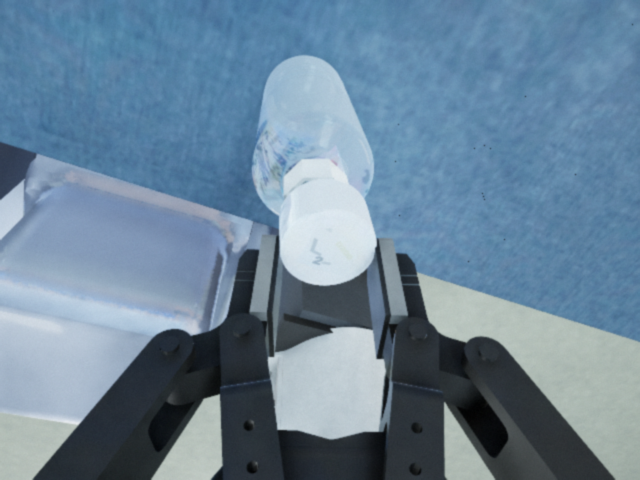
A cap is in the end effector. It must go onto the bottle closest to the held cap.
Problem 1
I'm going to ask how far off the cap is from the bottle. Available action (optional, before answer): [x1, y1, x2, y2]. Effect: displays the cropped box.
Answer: [260, 160, 390, 290]
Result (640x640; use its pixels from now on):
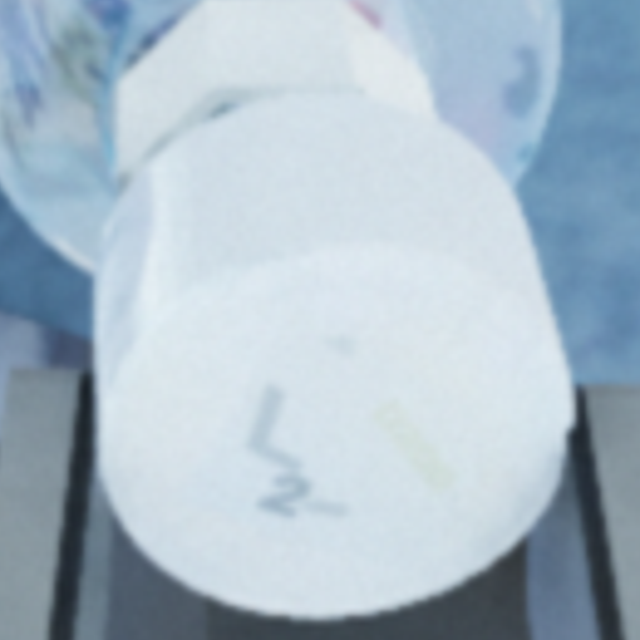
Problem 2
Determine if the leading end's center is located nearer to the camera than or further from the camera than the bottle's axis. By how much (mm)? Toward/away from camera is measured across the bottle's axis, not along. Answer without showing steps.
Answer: 0.5 mm further
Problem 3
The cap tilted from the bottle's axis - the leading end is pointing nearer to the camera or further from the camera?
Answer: Nearer
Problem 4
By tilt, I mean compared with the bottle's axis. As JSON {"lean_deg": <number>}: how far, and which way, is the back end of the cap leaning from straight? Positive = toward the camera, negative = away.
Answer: {"lean_deg": -5.5}
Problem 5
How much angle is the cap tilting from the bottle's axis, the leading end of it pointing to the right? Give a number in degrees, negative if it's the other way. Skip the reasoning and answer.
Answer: -1.0
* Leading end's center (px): [311, 273]
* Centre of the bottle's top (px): [286, 237]
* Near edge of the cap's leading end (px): [291, 86]
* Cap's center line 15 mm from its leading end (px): [330, 395]
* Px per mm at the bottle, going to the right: 12.9
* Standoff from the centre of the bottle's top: 5.0 mm
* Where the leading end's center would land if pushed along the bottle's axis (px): [307, 241]
